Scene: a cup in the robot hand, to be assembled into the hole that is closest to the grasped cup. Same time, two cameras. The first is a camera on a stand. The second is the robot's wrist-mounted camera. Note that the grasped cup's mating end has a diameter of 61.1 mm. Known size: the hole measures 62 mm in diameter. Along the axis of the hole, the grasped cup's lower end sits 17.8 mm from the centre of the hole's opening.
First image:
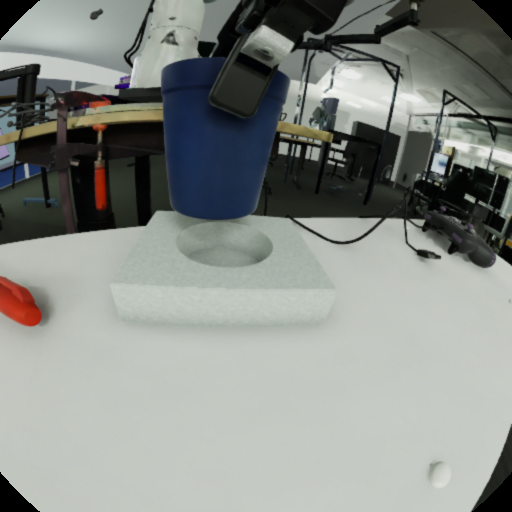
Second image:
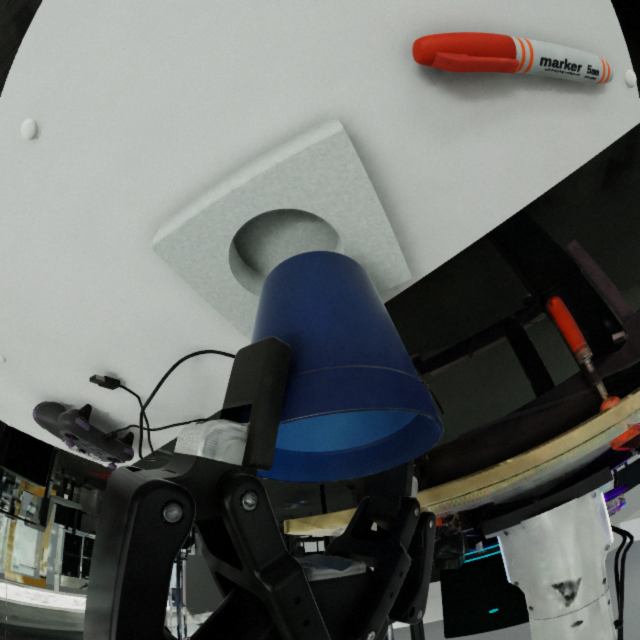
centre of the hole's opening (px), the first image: x=224, y=240
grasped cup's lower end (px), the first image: x=213, y=205
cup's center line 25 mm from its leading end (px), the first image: x=216, y=168
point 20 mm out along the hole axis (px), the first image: x=227, y=210
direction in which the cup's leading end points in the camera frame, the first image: [-0.12, 0.86, 0.50]
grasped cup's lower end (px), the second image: x=316, y=294
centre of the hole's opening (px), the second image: x=286, y=260
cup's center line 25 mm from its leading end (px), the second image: x=321, y=331
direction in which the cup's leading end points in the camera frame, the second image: [-0.10, -0.73, 0.68]
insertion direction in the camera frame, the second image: [-0.09, -0.73, 0.68]
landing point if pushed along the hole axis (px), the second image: x=314, y=272
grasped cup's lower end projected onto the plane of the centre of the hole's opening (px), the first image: x=212, y=229

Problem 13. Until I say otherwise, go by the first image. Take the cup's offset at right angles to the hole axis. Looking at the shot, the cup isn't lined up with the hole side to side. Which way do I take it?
Right

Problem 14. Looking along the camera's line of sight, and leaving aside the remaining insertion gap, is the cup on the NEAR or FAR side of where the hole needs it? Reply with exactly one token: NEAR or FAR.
FAR

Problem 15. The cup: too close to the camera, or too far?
Too far

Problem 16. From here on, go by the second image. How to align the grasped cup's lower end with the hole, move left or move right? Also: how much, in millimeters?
14 mm left

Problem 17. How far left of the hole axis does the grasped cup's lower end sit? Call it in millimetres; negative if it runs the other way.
-14
